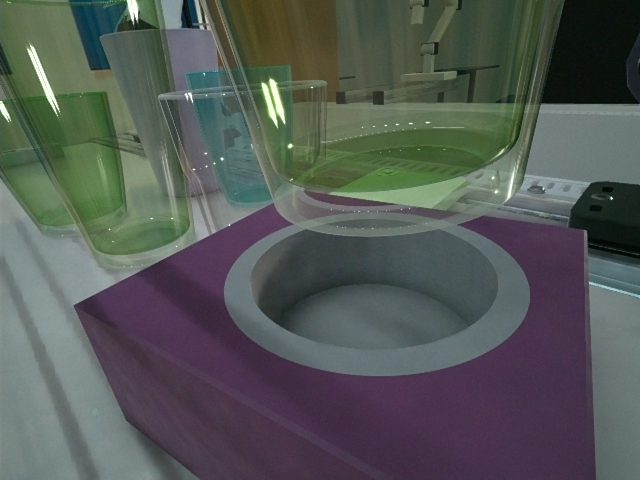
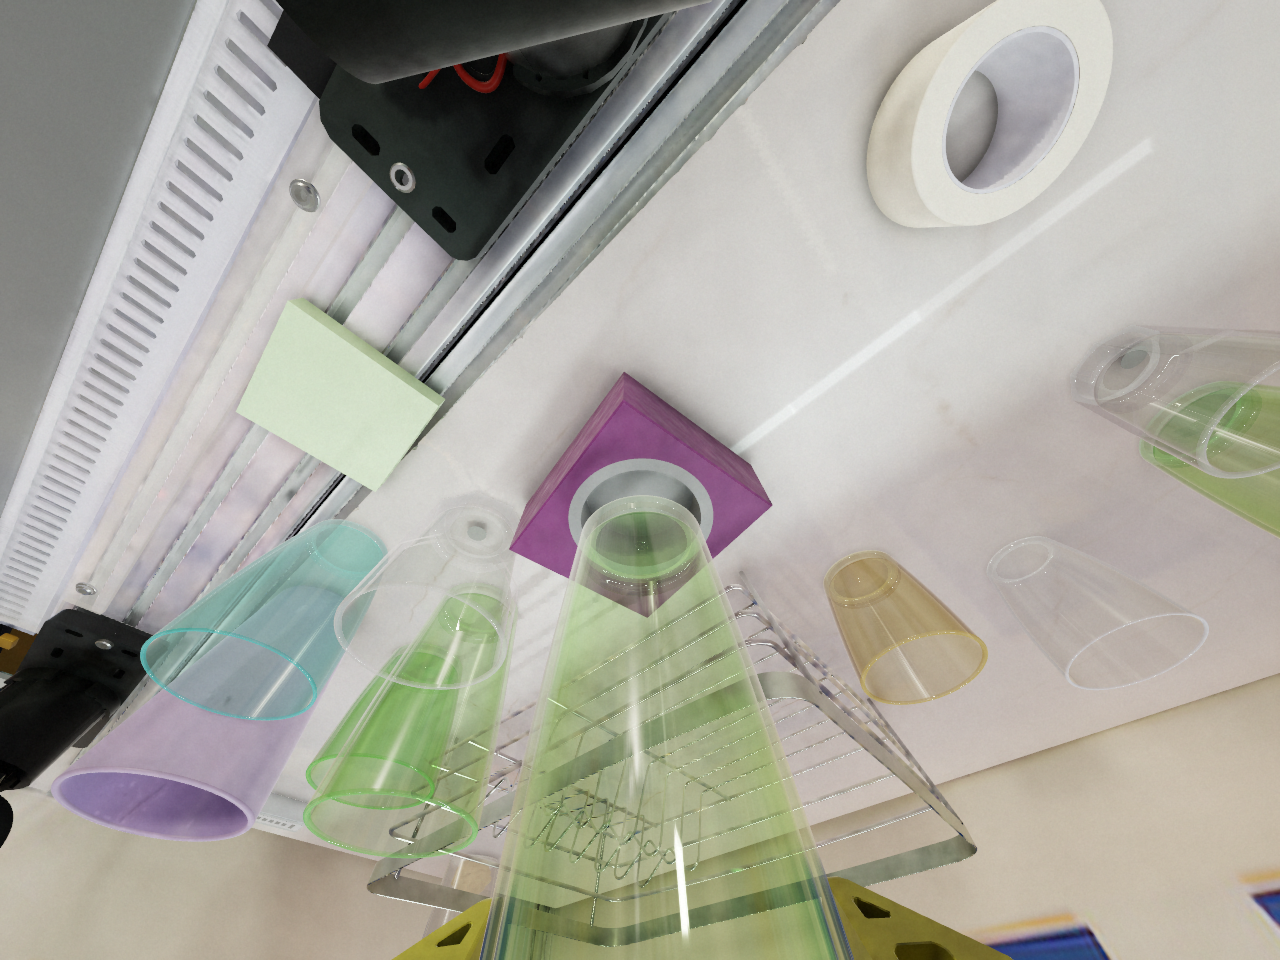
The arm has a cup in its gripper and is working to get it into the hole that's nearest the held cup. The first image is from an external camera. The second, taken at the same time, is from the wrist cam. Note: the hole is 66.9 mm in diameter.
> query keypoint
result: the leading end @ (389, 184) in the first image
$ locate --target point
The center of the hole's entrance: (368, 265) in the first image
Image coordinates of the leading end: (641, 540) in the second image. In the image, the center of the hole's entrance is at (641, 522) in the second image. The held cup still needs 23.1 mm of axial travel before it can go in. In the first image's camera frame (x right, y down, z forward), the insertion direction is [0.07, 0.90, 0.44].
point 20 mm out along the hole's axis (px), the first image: (367, 198)
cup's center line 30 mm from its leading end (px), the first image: (379, 55)
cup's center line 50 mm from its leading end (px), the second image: (646, 630)
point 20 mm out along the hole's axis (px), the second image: (642, 545)
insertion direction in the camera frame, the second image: [-0.03, -0.52, 0.85]
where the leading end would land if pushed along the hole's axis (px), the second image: (639, 513)
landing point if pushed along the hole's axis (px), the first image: (388, 261)

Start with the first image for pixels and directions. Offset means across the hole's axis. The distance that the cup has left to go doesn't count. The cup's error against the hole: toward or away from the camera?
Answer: Away

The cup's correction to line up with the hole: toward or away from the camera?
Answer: Toward

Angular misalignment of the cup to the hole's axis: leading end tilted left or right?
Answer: right

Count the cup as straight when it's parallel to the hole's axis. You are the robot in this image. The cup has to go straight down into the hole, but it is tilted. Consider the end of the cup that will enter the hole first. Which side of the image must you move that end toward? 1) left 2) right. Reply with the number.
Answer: 1

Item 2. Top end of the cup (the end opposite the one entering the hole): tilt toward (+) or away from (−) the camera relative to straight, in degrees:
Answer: 2°
